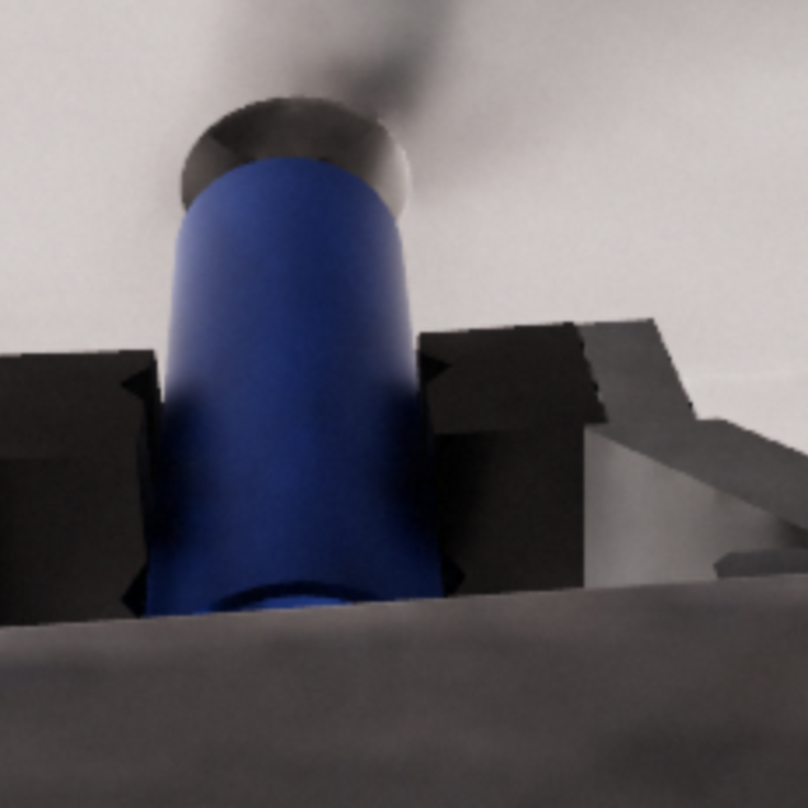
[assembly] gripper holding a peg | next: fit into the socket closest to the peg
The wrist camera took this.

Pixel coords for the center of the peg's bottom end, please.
(289, 255)
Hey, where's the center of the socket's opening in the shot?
(296, 188)
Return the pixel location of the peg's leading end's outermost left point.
(175, 261)
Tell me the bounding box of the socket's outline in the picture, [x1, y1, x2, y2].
[182, 97, 408, 272]
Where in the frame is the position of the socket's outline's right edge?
(409, 182)
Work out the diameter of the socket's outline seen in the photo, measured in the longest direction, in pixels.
227 px
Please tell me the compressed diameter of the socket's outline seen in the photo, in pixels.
174 px
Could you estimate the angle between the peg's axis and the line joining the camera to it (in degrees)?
28°
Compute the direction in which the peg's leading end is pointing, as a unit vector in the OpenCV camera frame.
[-0.14, -0.50, 0.85]
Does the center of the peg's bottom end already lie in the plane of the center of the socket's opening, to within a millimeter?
No
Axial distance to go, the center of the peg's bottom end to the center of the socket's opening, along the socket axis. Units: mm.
9.5 mm
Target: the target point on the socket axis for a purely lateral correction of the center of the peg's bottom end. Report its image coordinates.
(302, 271)
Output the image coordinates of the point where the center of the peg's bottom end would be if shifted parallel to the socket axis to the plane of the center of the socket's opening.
(284, 172)
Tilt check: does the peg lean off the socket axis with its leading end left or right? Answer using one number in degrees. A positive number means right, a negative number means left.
1
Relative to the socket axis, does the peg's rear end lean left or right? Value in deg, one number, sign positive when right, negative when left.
-1
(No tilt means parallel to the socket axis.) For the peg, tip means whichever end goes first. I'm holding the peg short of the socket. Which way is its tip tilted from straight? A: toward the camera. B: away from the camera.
B
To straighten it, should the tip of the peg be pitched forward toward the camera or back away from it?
The tip should be pitched forward toward the camera.
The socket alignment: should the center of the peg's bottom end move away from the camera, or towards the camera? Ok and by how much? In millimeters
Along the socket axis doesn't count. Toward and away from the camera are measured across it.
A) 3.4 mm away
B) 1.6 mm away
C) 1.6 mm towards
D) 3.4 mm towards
B
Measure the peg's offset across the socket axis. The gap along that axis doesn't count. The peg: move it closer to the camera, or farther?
Farther
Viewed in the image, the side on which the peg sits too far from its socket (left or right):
Left
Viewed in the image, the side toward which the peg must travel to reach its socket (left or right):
Right
